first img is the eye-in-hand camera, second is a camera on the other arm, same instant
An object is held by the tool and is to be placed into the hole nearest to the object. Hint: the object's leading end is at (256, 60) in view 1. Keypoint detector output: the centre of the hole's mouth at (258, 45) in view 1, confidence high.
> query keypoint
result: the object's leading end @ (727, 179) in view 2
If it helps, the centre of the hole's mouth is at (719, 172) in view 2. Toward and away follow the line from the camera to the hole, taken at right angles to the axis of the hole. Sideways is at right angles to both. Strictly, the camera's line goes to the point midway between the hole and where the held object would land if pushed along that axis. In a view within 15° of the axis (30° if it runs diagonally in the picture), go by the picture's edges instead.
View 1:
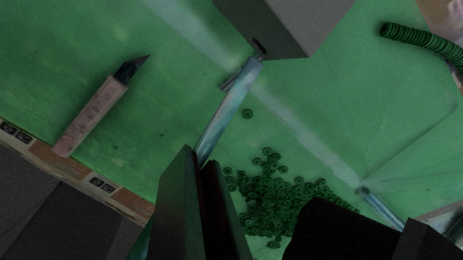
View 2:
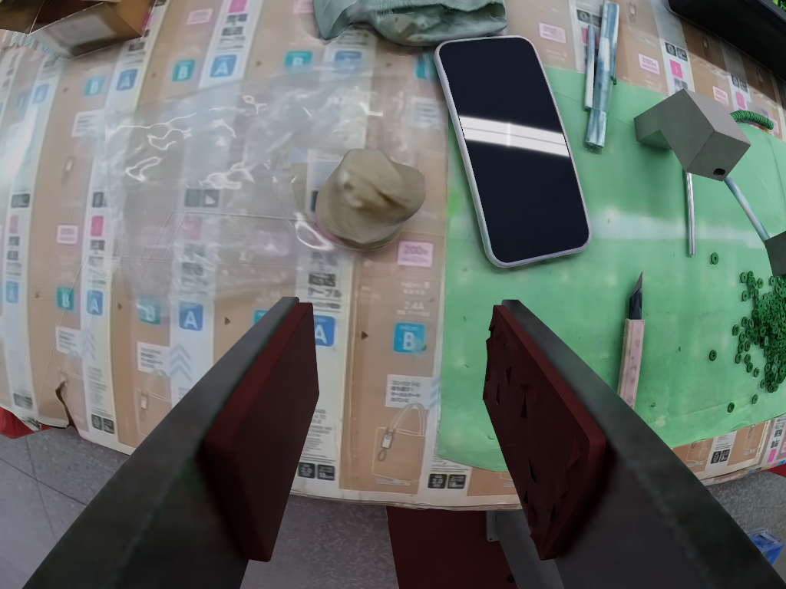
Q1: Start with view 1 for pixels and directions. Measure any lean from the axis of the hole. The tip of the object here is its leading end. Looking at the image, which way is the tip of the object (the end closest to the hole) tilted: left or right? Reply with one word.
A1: left
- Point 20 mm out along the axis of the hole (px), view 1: (233, 76)
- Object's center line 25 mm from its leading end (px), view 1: (231, 102)
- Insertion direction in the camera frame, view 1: [0.63, -0.78, 0.06]
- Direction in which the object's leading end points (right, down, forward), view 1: [0.52, -0.85, 0.04]
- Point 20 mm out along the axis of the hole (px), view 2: (731, 194)
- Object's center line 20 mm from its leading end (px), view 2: (742, 201)
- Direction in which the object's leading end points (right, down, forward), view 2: [-0.11, -0.86, 0.49]
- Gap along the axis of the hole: 6.2 mm
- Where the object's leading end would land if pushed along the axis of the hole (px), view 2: (723, 172)
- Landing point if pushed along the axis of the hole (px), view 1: (264, 51)
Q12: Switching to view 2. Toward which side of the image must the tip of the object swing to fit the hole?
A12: Right
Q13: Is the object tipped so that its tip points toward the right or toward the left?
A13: Its tip points toward the left.
